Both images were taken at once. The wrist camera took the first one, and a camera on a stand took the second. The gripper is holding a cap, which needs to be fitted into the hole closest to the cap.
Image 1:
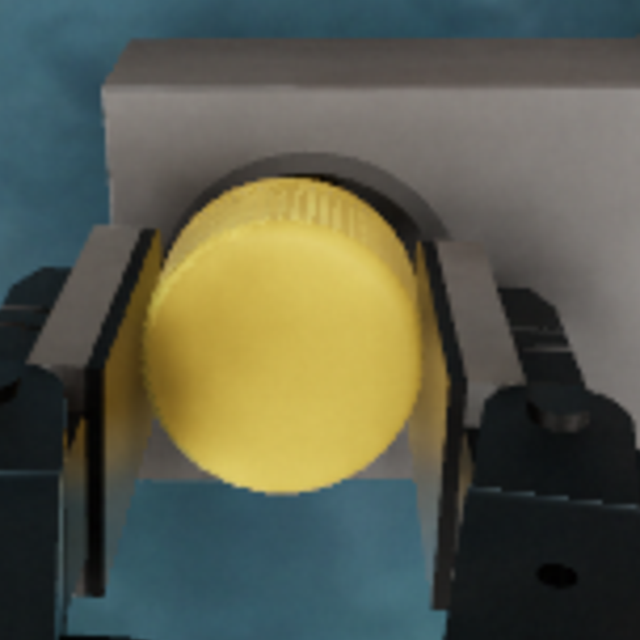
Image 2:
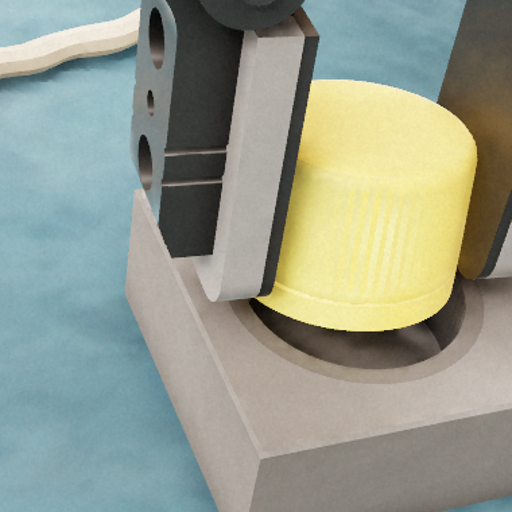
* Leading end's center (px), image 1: (288, 305)
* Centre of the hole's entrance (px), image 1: (310, 296)
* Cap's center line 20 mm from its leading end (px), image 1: (282, 361)
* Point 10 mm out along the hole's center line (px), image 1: (307, 336)
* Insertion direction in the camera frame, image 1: [0.02, -0.32, 0.95]
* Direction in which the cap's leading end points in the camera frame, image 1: [-0.01, -0.15, 0.99]
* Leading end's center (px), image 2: (341, 267)
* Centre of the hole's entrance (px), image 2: (355, 287)
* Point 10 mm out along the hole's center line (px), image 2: (369, 229)
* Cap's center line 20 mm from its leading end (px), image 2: (364, 127)
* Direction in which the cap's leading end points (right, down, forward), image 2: [-0.14, 0.80, 0.59]
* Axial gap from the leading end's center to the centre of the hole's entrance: 3 mm
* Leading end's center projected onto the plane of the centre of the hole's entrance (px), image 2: (337, 287)
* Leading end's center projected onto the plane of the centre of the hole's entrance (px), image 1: (290, 292)
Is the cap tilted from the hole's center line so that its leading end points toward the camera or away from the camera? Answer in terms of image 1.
Away
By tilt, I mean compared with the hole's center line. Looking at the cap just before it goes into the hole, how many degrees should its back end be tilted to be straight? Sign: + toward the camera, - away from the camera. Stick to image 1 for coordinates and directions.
-10°
